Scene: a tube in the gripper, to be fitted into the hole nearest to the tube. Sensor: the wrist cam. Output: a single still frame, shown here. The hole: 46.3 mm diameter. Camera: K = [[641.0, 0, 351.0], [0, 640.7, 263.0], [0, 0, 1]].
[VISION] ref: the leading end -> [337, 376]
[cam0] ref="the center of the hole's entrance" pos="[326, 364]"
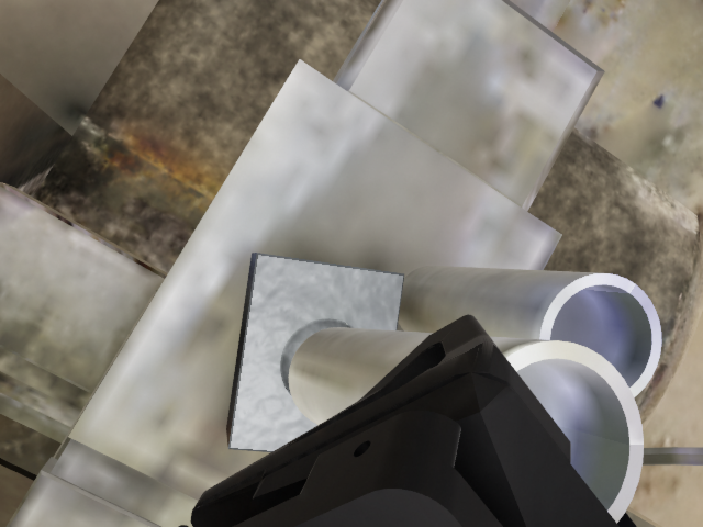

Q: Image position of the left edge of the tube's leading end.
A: [288, 379]
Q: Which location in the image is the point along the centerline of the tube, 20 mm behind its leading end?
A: [350, 381]
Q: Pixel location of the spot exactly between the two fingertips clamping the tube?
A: [503, 394]
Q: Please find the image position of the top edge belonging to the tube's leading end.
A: [335, 327]
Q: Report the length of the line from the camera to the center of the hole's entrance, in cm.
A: 32.8 cm
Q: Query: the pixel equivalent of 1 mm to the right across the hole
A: 2.0
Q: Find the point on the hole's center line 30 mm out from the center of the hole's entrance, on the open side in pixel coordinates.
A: [337, 375]
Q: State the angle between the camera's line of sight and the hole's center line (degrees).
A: 14
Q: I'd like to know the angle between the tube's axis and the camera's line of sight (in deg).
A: 17
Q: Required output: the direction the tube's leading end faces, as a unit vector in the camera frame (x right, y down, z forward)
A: [-0.31, 0.08, 0.95]
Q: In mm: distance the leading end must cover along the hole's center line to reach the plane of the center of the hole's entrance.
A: Can't tell exactly from nearly end-on: roughly 13 to 46 mm. A look from the side would settle it.
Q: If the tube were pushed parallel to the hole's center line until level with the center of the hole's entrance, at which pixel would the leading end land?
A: [325, 366]
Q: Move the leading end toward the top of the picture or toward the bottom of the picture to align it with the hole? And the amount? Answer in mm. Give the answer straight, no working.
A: 0.7 mm up
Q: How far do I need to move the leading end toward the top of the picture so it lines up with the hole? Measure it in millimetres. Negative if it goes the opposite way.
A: 0.7
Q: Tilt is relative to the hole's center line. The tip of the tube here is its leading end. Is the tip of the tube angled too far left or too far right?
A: Too far left
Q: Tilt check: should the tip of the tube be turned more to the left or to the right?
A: right
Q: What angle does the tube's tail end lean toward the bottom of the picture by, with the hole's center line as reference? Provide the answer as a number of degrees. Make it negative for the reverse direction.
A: -5
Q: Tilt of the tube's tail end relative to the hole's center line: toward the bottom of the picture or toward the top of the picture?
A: up
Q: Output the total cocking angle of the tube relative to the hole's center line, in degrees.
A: 7
